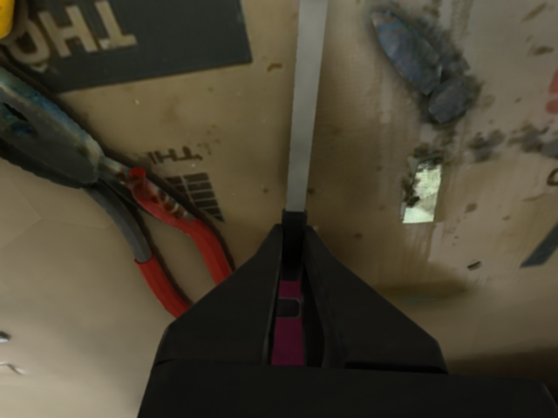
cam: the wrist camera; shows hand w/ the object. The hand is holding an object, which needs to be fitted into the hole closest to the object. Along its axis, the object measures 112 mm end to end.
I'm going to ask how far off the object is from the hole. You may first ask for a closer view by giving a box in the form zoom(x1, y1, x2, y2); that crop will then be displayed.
zoom(220, 210, 340, 330)
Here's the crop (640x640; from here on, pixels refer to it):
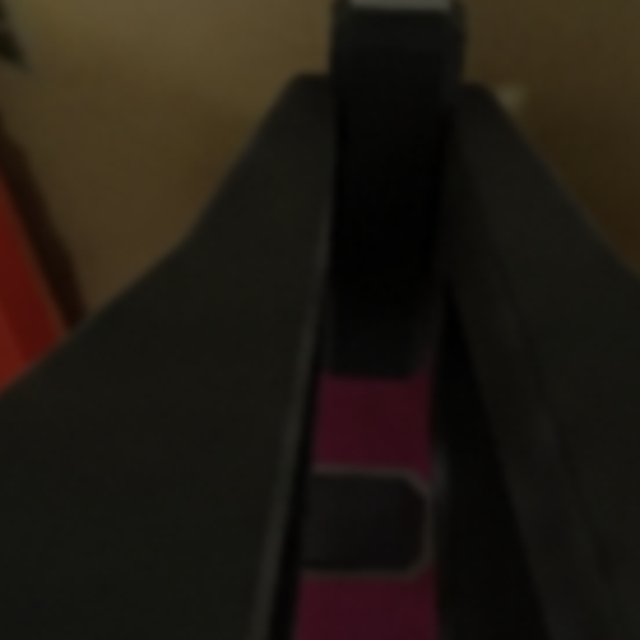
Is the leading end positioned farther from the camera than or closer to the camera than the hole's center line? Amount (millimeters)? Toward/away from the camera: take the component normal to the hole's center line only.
Farther, 2.1 mm
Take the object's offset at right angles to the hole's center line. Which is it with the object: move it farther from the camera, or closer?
Move it closer to the camera, 2.1 mm.
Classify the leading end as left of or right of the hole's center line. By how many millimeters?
Right, 0.2 mm
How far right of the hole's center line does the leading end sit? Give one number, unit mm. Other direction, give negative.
0.2
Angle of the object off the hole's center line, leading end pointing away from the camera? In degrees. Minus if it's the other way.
0
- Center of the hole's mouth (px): (354, 521)
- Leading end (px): (368, 360)
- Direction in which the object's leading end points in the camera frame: [-0.04, 0.76, 0.65]
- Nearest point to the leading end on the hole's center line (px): (363, 381)
